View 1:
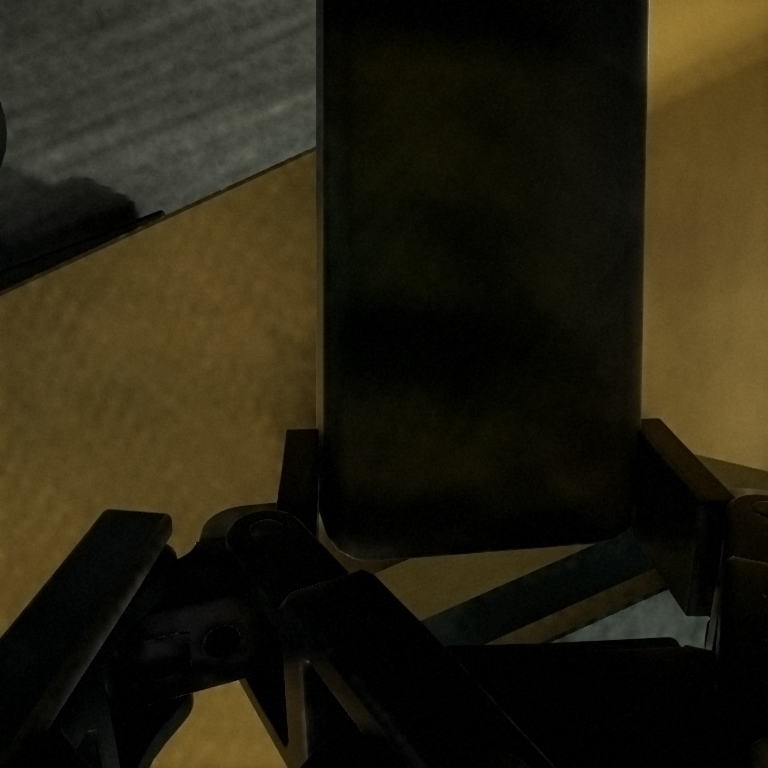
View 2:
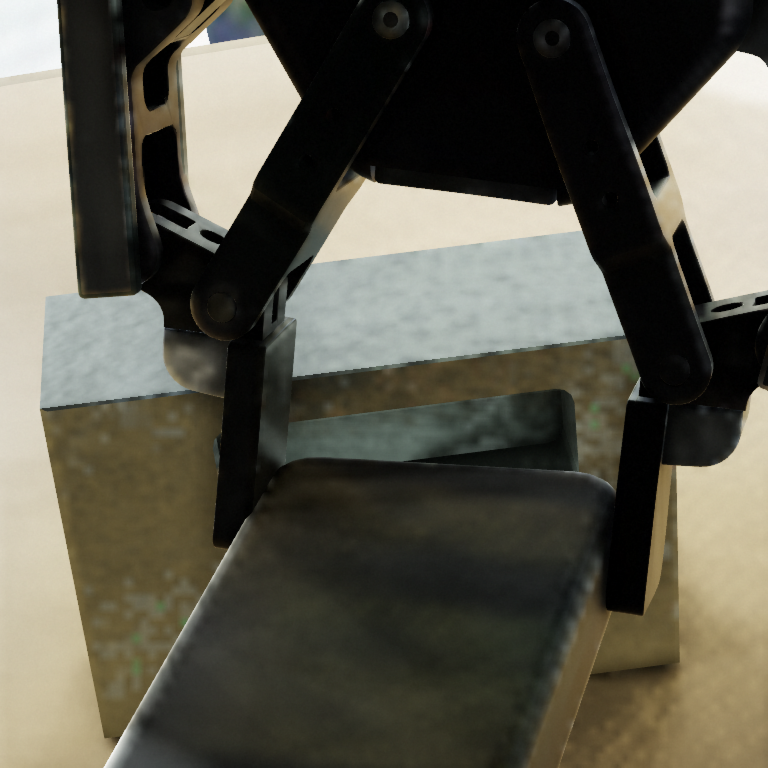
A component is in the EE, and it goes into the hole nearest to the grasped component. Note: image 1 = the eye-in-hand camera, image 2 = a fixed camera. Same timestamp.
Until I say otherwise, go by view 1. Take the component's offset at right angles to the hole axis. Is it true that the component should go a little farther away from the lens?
Yes

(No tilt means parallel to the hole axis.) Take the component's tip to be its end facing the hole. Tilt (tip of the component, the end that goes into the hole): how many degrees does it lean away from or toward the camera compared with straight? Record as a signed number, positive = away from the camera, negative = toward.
2°

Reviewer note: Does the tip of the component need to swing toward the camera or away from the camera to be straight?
The tip needs to swing 2° toward the camera.

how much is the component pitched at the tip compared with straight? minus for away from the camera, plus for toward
-2°

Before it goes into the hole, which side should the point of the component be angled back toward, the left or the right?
It should be angled back toward the right.

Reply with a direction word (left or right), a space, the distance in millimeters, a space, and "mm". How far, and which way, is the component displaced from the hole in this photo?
left 8.6 mm

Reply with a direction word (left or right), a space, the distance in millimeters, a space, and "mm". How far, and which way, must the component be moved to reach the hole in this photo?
right 8.6 mm
